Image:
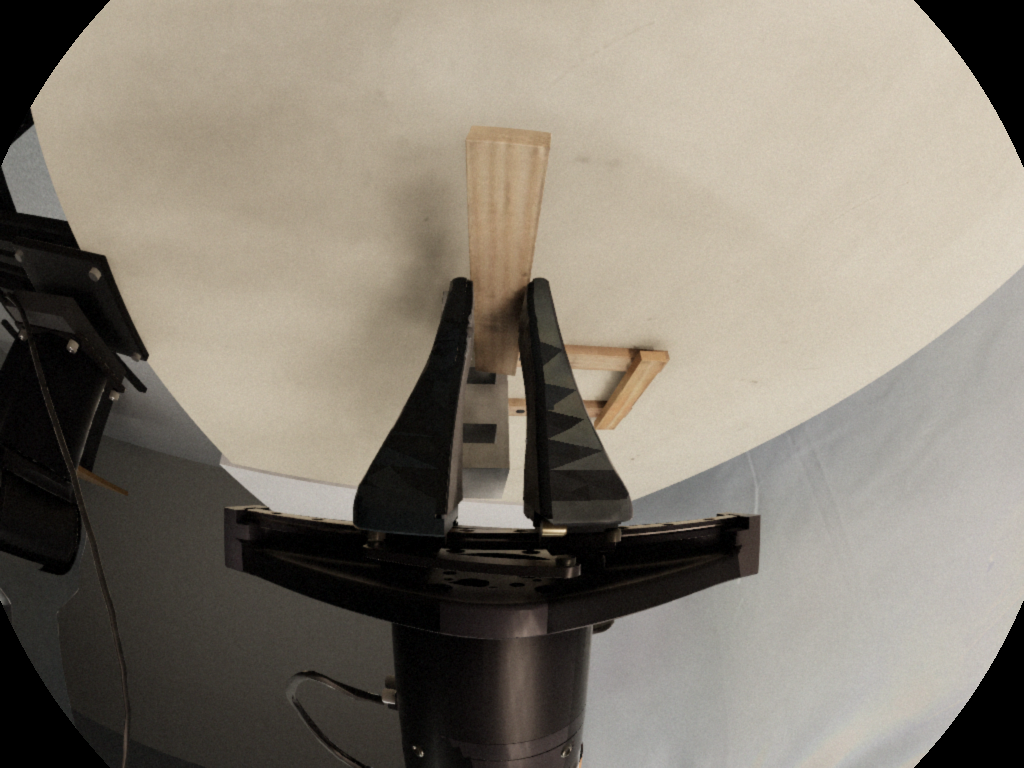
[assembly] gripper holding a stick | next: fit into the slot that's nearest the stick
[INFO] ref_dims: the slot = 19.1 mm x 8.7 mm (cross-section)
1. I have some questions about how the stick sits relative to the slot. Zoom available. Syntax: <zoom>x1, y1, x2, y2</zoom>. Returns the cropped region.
<zoom>390, 270, 570, 450</zoom>
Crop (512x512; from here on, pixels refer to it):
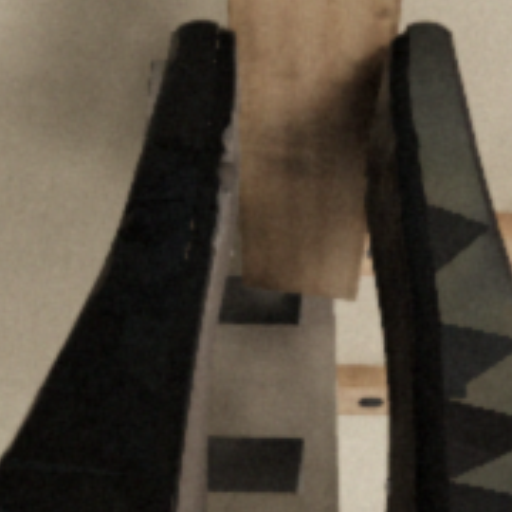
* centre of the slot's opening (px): x=242, y=299
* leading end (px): x=302, y=274
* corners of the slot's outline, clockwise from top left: x=182, y=274, x=303, y=277, x=303, y=325, x=179, y=322
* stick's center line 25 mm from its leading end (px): x=306, y=190
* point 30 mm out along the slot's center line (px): x=243, y=183
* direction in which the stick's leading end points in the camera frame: [-0.06, 0.41, 0.91]
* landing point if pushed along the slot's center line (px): x=301, y=286
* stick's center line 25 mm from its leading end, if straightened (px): x=312, y=176

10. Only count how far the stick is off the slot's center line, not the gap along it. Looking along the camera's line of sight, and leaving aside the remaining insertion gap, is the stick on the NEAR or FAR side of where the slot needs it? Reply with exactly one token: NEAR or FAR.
FAR

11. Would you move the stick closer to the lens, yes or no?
Yes

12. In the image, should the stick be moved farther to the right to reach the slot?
No

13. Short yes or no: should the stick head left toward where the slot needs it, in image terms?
Yes

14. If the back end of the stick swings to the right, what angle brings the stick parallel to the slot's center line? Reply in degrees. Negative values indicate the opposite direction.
1

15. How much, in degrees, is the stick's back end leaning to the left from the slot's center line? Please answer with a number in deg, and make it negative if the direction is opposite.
1

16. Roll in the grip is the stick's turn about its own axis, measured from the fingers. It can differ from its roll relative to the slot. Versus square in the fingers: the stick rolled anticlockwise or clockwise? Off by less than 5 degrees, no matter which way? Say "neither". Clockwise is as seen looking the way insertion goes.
clockwise

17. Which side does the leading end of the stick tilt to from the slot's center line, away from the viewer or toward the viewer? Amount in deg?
away, 6 degrees

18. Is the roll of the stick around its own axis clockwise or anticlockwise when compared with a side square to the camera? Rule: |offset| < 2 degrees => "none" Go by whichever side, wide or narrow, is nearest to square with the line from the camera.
clockwise

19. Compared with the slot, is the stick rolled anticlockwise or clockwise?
clockwise

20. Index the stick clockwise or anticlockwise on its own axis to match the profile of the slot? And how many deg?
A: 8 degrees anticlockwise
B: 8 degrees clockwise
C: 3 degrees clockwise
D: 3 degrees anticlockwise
A
